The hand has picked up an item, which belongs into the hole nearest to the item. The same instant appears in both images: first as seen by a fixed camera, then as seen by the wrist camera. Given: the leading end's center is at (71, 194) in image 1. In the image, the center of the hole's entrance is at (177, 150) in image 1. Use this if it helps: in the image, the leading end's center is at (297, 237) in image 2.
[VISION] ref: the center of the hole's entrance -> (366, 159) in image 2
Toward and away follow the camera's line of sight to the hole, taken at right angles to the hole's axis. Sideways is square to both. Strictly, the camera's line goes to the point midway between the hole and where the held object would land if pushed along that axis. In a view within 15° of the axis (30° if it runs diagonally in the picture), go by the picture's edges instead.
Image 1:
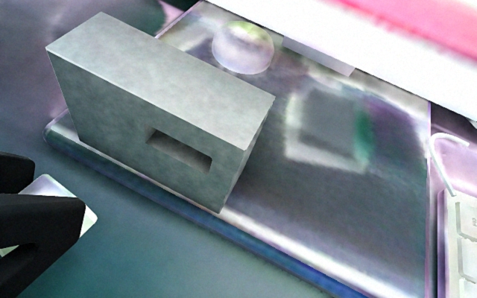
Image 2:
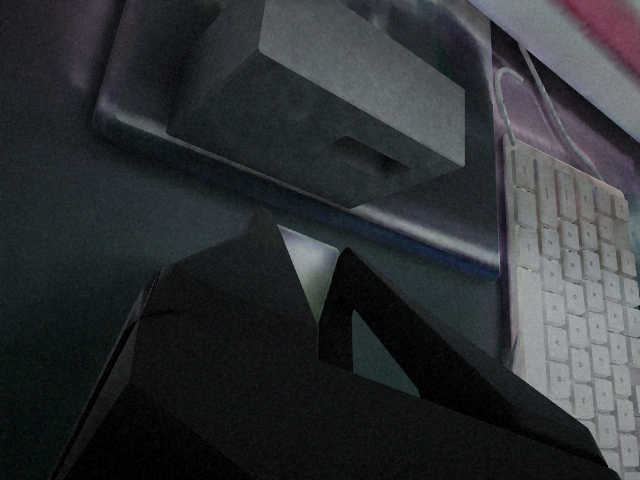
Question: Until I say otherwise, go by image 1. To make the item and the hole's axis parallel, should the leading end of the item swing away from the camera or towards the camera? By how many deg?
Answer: away, 9°
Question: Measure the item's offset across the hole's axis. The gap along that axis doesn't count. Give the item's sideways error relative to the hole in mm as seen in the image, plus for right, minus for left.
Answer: -18.0 mm
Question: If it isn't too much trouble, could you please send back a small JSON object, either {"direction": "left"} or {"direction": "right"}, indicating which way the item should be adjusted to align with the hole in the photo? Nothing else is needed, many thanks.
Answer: {"direction": "right"}
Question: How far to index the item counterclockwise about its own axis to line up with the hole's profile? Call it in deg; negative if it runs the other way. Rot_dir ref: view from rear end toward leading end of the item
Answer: -21
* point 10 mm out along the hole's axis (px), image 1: (162, 169)
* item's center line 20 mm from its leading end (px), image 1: (14, 243)
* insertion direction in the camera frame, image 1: [0.41, -0.70, 0.59]
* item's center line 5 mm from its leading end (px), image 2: (292, 253)
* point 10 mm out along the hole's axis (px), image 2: (364, 188)
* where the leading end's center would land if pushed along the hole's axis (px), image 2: (308, 138)
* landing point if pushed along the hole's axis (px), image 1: (130, 130)
